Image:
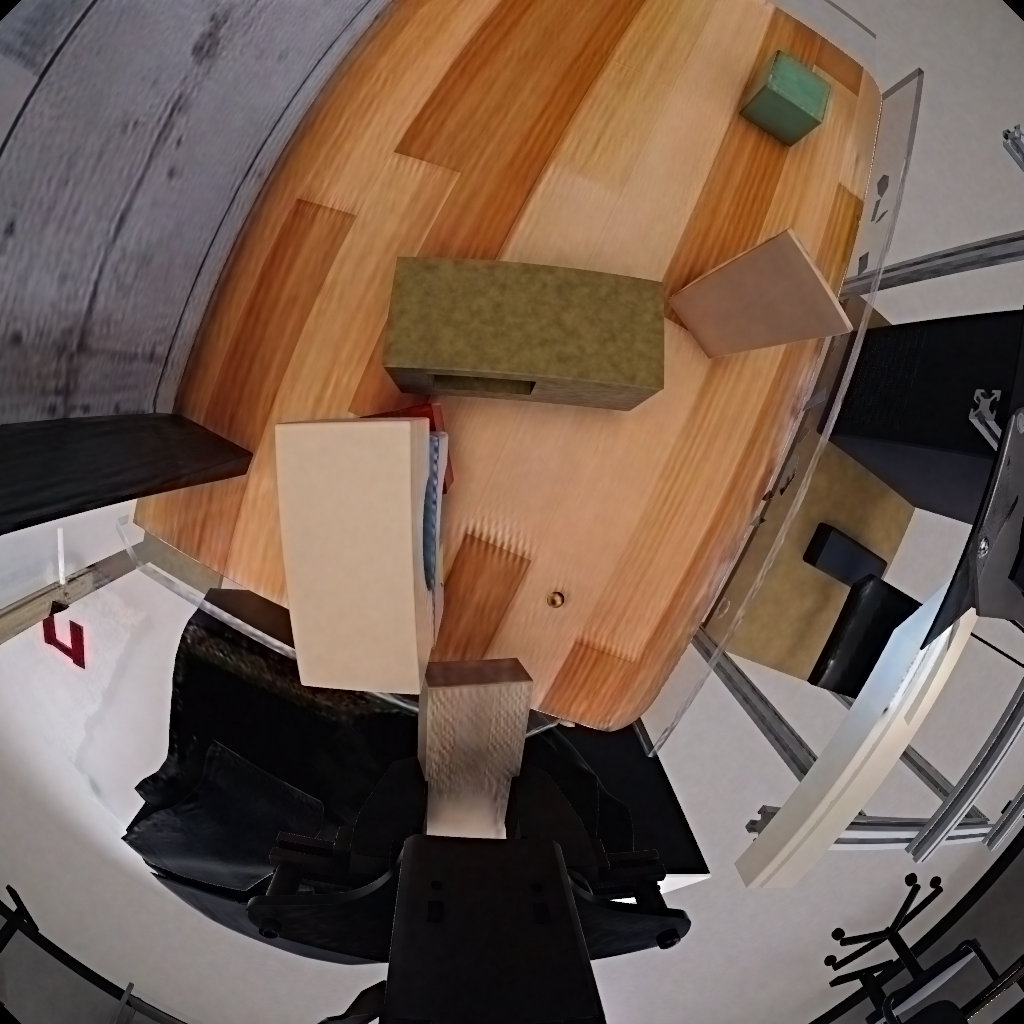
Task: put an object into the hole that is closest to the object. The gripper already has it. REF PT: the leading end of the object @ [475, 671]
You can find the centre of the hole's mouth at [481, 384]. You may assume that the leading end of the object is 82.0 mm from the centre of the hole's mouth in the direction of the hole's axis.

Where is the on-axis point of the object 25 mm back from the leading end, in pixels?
[469, 741]
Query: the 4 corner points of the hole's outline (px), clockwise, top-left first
[426, 373], [536, 381], [530, 395], [432, 388]
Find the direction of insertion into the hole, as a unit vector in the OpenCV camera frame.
[0.07, -1.00, 0.00]
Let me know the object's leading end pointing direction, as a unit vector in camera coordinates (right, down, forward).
[0.10, -0.98, -0.19]
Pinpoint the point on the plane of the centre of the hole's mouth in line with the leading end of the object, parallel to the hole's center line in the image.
[496, 372]
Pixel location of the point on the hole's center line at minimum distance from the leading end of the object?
[462, 654]
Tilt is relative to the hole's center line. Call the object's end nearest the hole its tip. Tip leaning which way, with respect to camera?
Toward the camera.
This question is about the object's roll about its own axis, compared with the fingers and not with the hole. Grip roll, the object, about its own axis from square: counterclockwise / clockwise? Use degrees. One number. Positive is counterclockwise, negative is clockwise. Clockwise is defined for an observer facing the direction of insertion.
-14.0
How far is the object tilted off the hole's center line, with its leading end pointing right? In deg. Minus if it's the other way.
1.2
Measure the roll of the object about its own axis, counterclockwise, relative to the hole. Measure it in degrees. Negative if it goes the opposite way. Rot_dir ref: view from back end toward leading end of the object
-16.2
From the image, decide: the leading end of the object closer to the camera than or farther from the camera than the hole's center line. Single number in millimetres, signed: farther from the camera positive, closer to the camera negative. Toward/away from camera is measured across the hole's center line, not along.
-14.9
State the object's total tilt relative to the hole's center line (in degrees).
10.9
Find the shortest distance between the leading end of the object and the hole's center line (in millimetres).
15.4
